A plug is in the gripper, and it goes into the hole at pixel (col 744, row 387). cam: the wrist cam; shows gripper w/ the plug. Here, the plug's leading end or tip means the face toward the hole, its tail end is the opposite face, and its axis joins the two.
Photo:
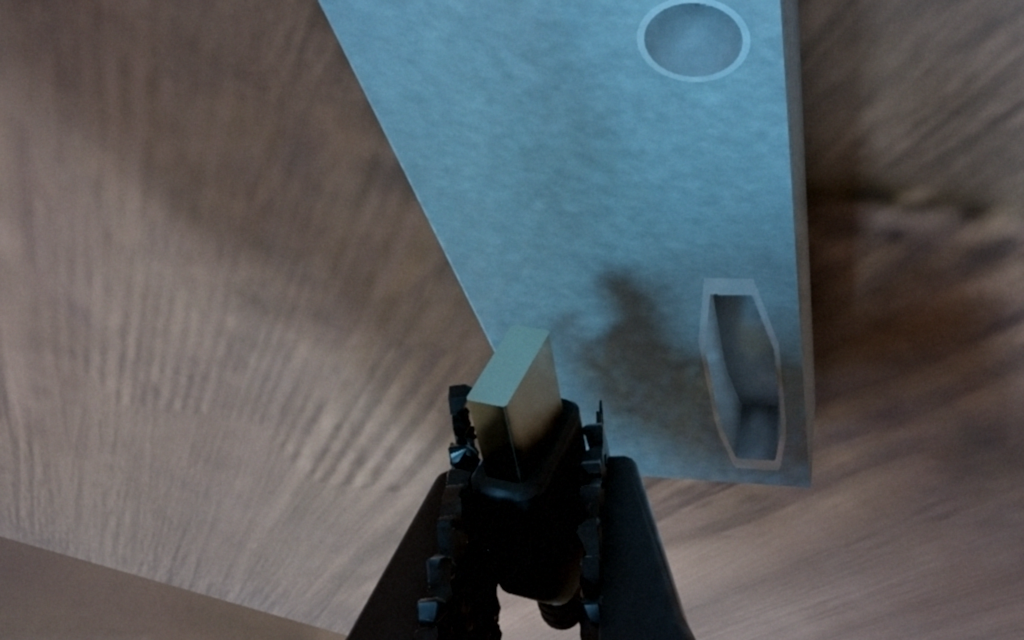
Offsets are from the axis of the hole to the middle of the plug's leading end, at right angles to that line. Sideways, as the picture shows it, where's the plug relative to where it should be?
Too far left
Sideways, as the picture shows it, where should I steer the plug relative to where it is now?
Further right
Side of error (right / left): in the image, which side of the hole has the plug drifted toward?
Left
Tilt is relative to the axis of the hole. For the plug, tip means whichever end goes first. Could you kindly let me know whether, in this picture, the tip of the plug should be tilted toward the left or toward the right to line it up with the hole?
The tip should be tilted toward the left.
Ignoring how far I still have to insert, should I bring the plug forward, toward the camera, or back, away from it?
I should bring it back.
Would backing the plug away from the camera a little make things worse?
No
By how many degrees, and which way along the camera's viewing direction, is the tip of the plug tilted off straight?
15° away from the camera
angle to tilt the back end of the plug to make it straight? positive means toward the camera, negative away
-15°
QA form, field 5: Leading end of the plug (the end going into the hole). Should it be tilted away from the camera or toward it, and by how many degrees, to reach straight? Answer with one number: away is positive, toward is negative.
-15°
